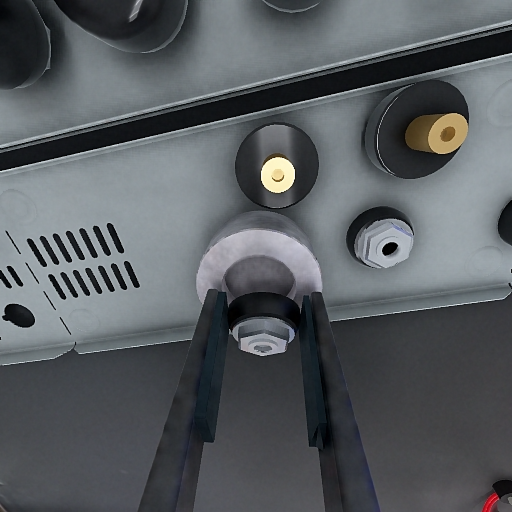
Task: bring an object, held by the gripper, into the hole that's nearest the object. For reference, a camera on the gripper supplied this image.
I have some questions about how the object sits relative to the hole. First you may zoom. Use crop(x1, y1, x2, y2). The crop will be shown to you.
crop(180, 220, 320, 360)
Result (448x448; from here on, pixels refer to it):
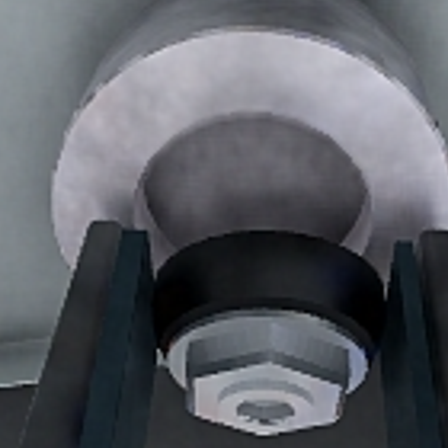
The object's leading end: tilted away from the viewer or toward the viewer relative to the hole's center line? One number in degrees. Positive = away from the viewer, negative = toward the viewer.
-21
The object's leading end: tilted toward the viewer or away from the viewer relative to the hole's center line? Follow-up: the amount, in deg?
Toward, 21 degrees
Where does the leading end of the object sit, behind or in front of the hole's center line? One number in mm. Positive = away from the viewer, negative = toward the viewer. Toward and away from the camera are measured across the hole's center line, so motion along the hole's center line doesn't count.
6.1
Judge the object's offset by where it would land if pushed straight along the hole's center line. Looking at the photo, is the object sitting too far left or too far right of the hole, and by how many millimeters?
Too far right, 2.6 mm
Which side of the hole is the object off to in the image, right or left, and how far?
Right, 2.6 mm
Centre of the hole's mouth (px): (251, 219)
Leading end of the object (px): (268, 298)
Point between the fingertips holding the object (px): (268, 287)
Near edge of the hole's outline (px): (255, 111)
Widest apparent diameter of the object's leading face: 233 px
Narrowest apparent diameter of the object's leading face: 124 px
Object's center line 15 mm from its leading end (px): (265, 411)
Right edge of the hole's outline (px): (371, 225)
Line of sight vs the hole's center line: 32 degrees
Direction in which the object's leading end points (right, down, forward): [0.04, -0.73, 0.68]
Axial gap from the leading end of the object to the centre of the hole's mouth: 8.7 mm
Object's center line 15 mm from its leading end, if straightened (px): (266, 381)
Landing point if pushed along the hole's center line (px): (269, 258)
